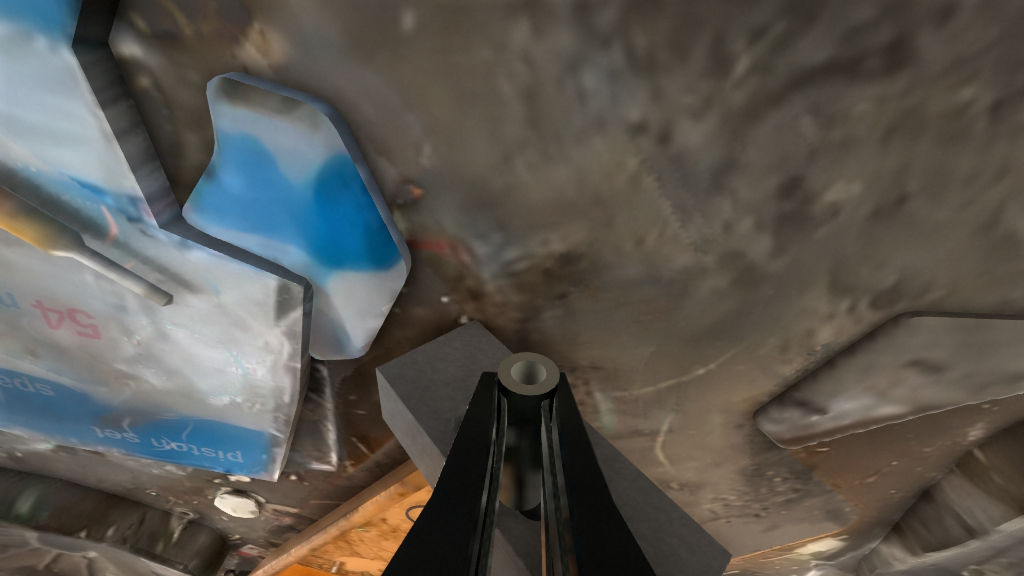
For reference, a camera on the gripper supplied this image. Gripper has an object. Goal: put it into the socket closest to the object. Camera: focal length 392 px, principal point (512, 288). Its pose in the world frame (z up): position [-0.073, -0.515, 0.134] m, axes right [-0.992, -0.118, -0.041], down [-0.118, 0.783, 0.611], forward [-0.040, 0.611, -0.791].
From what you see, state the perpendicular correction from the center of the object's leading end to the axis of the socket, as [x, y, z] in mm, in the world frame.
[-6.7, 0.0, -4.4]
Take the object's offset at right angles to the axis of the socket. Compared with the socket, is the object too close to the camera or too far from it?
Too close
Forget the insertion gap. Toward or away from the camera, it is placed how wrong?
Too much toward the camera
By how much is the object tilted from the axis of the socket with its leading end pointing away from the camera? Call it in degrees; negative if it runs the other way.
-6
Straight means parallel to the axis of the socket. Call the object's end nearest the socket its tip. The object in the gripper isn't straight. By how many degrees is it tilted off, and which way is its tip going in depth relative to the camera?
6°, tip toward the camera
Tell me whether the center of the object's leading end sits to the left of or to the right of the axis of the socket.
left
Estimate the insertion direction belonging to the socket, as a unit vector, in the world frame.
[0.00, 1.00, 0.00]
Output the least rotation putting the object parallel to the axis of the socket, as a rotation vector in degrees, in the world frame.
[-7, 0, -5]
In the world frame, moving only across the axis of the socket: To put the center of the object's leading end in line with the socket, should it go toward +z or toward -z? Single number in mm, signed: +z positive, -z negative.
-4
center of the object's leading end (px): (520, 485)
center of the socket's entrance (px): (535, 495)
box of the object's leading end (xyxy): [495, 463, 545, 510]
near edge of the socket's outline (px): (529, 519)
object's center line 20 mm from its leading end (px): (523, 437)
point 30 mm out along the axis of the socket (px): (553, 443)
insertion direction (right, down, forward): [-0.12, 0.78, 0.61]
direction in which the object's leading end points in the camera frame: [-0.03, 0.86, 0.51]
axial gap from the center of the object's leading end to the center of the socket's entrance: 14 mm
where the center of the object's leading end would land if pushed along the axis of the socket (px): (513, 508)
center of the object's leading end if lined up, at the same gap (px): (543, 472)
